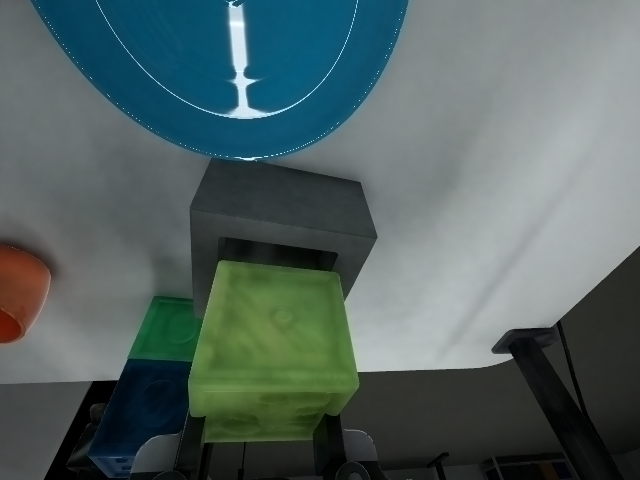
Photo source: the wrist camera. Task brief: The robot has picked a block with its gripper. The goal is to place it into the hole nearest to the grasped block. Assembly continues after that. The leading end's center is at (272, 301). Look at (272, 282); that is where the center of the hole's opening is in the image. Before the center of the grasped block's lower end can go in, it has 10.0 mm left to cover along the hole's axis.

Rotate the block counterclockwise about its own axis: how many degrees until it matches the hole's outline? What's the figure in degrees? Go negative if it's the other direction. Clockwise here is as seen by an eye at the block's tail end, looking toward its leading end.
-1

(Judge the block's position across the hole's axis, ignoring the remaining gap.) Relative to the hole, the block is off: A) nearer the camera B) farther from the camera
B

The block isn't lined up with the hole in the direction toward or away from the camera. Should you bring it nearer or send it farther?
Nearer

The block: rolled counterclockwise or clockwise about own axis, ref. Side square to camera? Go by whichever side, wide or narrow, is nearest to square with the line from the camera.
Clockwise

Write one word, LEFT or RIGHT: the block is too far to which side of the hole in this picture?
RIGHT

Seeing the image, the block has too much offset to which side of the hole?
The right
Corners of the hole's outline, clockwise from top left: (218, 235), (339, 252), (311, 317), (214, 308)
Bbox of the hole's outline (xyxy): [214, 235, 339, 317]
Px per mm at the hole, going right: 1.9
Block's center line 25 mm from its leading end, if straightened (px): (269, 348)
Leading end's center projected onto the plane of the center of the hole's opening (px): (273, 286)
